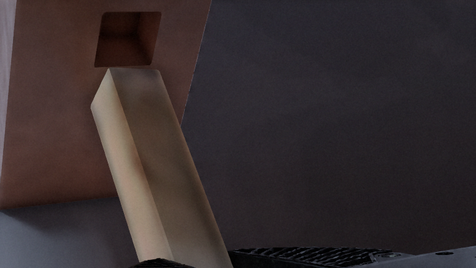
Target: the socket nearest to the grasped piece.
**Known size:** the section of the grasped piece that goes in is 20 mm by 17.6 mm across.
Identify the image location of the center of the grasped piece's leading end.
(124,86)
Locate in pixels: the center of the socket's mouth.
(127,39)
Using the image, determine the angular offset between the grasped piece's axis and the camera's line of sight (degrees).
54
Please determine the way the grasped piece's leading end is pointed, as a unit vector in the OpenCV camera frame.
[-0.31, -0.80, 0.51]
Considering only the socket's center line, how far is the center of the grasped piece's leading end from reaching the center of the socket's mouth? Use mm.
4.8 mm
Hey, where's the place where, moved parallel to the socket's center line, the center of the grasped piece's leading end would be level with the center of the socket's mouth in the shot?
(120,77)
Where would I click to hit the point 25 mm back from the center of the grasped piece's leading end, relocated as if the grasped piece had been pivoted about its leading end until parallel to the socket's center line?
(148,140)
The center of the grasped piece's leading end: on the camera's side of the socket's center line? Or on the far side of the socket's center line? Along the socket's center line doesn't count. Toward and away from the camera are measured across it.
far side
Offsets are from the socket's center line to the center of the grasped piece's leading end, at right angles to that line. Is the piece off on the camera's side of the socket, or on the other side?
the other side
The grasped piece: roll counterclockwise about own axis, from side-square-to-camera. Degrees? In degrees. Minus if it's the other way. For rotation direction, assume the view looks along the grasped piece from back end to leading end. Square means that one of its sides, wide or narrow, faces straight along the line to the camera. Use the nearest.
-30
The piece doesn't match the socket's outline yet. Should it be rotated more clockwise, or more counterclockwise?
It should be rotated more counterclockwise.
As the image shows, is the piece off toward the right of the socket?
No
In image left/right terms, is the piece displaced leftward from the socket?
Yes
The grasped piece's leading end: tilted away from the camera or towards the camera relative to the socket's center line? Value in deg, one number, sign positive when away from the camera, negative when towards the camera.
-10
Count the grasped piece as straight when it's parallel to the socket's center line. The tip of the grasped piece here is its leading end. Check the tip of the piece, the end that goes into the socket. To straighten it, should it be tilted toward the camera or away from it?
Away from it
